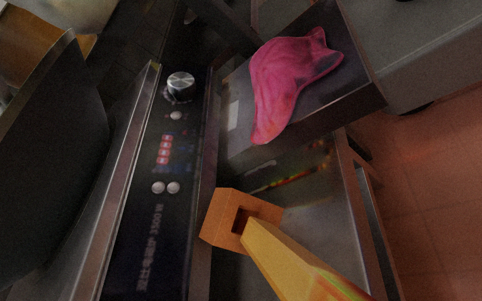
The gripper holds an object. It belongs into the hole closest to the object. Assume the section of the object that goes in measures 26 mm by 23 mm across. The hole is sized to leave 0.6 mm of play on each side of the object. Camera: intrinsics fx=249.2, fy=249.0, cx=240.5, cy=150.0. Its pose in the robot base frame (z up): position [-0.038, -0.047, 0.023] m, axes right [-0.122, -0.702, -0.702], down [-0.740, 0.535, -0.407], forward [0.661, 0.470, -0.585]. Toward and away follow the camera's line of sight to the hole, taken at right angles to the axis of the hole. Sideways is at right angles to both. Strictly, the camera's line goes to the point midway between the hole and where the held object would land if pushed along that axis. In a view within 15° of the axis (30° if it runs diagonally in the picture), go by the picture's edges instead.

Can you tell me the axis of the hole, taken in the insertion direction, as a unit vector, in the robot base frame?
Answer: [0.55, 0.80, -0.25]
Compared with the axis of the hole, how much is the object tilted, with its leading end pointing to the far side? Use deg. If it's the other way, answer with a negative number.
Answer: 8
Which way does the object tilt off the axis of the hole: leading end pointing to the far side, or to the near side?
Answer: Far side
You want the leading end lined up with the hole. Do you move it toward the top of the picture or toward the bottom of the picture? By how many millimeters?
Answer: Up, 6.0 mm
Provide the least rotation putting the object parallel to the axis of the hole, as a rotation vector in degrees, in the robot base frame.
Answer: [8, -2, 11]
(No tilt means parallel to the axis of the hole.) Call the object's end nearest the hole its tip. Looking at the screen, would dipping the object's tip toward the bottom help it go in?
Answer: Yes
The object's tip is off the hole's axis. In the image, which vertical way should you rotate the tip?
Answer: Down
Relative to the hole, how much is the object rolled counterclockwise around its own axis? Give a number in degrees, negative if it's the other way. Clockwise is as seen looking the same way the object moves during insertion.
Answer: 1
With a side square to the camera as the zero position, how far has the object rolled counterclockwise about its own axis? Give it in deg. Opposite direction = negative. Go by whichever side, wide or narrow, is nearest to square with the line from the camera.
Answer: 24
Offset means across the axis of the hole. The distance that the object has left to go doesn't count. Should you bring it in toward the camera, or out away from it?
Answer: In toward the camera
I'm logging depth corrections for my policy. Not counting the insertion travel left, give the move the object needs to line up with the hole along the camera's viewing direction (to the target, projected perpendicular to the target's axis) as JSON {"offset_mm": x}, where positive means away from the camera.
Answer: {"offset_mm": -5.4}
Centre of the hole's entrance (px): [245, 221]
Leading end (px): [254, 231]
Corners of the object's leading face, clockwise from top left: [248, 215], [270, 222], [260, 247], [239, 240]
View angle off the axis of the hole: 29 degrees
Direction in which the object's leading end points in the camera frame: [-0.27, -0.01, 0.96]
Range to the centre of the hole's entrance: 25.2 cm
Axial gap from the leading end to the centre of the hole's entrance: 12.4 mm
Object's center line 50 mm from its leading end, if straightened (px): [288, 242]
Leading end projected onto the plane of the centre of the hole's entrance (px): [248, 229]
